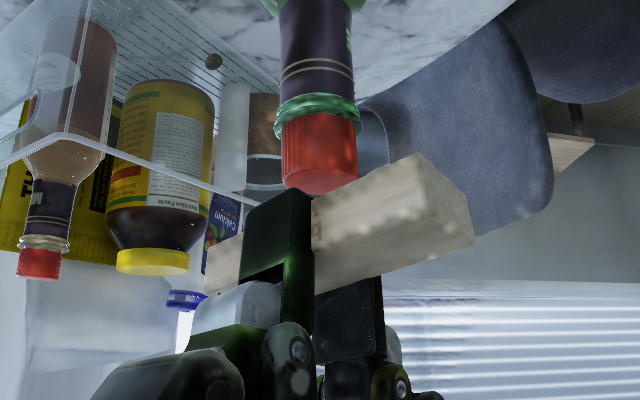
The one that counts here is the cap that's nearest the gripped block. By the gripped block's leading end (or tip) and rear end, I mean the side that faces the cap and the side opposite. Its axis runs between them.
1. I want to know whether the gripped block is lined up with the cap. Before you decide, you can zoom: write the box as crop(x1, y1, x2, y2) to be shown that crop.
crop(190, 30, 530, 370)
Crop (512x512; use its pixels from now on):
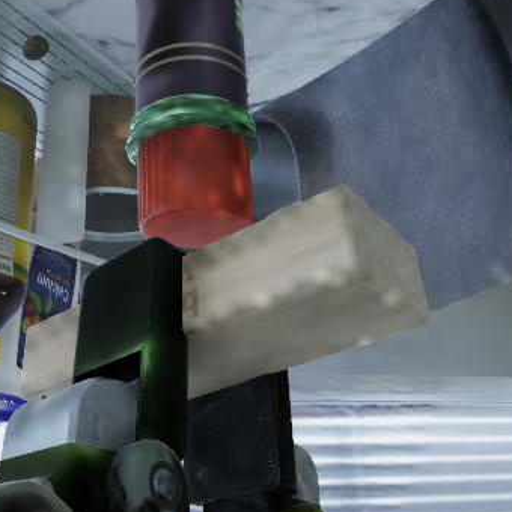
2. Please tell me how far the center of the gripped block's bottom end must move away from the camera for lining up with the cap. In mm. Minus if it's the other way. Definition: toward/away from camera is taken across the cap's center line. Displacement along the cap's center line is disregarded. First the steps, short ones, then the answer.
Leading end at (198, 288), cap at (195, 231)
Gap along the axis ≈ 11.9 mm
Pushed straight on, it lands at (197, 230)
Its miss has a component of 0.7 px towards the camera
Scale that way ≈ 1.81 px/mm
Offset = 0.7 / 1.81 = 0.4 mm
Answer: 0.4
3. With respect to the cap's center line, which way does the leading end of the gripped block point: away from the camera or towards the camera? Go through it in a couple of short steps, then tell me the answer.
Leading end at (198, 288)
10 mm back along its center line: (200, 336)
If it were straight, that would be at (199, 340)
The difference has a component of 2.4 px towards the camera
At about 1.06 px/mm, that's 2.4 / 1.06 = 2.3 mm
Its rear end leans asin(2.3 / 10) = 13° that way, so its leading end points away from the camera
Answer: Away
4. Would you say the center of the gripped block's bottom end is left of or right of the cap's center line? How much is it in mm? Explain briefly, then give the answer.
Leading end at (198, 288), cap at (195, 231)
Gap along the axis ≈ 11.9 mm
Pushed straight on, it lands at (197, 230)
Its miss has a component of 1.6 px right
Scale that way ≈ 5.07 px/mm
Offset = 1.6 / 5.07 = 0.3 mm
Answer: Right, 0.3 mm
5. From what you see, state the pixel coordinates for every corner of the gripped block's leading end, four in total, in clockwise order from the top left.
(24, 326), (338, 173), (412, 241), (113, 359)
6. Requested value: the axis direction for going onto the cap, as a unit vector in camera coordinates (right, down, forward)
[-0.02, -0.95, 0.32]
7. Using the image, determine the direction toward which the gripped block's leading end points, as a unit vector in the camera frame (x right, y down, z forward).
[-0.02, -0.85, 0.52]
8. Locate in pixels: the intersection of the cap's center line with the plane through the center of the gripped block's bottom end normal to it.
(197, 289)
